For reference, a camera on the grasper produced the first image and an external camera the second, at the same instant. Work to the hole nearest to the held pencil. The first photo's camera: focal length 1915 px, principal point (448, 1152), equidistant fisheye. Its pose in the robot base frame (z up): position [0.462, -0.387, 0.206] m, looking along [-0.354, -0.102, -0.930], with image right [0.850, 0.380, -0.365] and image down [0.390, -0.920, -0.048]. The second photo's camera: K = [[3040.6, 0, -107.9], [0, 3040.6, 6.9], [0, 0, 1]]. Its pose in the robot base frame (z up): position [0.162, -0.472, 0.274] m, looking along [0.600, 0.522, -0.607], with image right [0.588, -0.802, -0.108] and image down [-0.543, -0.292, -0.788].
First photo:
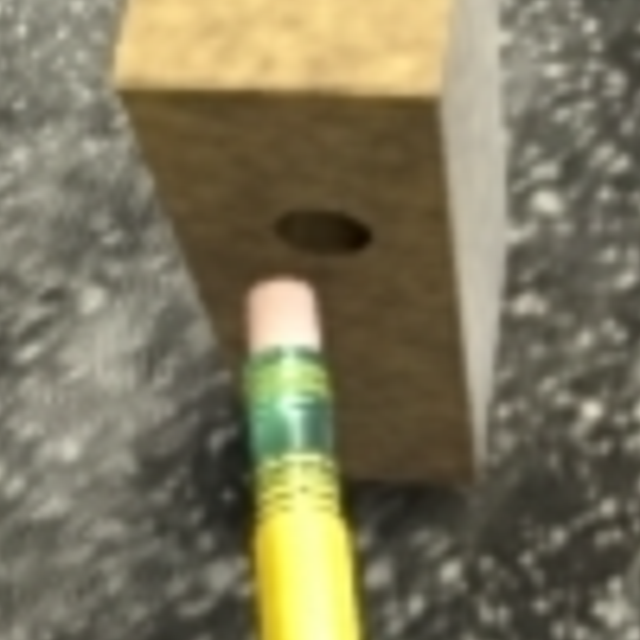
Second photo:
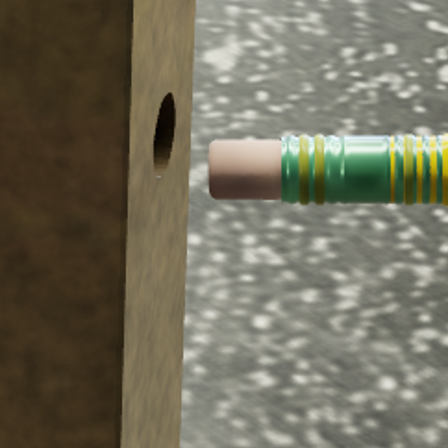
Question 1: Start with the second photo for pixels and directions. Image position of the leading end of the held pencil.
(209, 169)

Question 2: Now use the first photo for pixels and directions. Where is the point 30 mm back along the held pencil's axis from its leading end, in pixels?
(305, 591)

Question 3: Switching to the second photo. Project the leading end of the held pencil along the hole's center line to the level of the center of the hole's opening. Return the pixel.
(155, 162)

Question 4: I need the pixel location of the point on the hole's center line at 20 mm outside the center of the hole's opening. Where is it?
(352, 160)

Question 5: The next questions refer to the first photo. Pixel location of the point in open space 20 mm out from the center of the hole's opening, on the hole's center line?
(293, 429)

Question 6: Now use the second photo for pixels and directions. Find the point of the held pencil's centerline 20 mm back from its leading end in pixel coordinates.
(404, 170)

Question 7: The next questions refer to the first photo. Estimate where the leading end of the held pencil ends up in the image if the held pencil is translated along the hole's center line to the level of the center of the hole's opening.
(287, 239)

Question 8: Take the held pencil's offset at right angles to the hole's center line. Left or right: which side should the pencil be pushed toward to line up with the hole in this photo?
right

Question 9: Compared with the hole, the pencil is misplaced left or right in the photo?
Left

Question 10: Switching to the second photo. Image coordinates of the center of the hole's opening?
(164, 135)

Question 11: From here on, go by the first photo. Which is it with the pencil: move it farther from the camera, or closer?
Move it closer to the camera, 2 mm.

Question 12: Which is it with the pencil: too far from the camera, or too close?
Too far from the camera, 2 mm.

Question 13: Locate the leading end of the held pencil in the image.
(279, 293)

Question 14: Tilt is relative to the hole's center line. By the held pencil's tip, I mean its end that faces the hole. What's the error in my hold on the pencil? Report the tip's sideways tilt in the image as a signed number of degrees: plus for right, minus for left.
-11°

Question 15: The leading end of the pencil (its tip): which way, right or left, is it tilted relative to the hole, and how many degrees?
Left, 11°

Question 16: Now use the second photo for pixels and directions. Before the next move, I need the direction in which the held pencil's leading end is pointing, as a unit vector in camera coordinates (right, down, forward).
[-0.99, 0.01, 0.14]

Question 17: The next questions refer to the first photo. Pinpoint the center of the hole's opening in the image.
(322, 232)

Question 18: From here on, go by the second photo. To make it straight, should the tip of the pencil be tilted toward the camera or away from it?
The tip should be tilted 10° away from the camera.

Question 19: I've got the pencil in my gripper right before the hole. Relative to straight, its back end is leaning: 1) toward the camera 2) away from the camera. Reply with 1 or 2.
2
